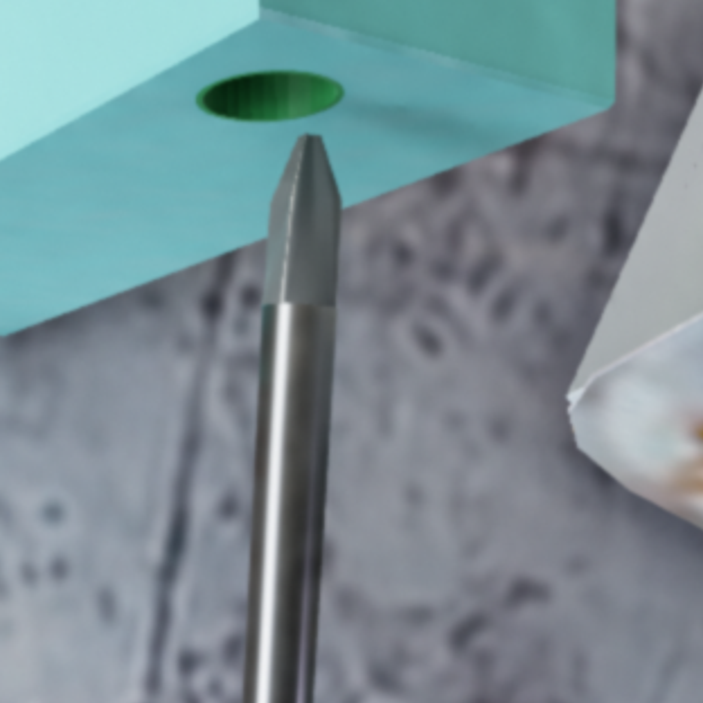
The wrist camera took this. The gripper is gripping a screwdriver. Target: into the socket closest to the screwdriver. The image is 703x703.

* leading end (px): [309, 135]
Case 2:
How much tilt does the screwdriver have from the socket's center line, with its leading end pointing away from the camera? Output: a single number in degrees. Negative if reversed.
-4
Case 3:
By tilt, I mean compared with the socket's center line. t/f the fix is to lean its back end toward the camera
true
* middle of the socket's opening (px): [269, 97]
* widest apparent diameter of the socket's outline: 135 px
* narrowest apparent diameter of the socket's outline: 46 px
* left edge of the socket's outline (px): [202, 101]
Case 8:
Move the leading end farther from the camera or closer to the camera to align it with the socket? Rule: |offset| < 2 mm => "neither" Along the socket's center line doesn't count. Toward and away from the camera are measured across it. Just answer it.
neither
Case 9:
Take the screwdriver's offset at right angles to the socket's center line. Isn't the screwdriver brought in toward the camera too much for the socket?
Yes
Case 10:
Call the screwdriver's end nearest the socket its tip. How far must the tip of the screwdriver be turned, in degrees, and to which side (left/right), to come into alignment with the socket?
5 degrees, left
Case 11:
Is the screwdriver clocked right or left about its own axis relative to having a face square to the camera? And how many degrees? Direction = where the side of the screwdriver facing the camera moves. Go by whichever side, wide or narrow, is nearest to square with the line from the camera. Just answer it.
right, 24°
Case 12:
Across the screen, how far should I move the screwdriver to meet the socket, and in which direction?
2.9 mm to the left
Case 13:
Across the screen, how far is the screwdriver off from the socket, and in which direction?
2.9 mm to the right
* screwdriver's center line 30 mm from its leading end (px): [286, 552]
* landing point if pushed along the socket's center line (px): [308, 88]
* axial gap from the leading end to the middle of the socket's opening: 3.3 mm
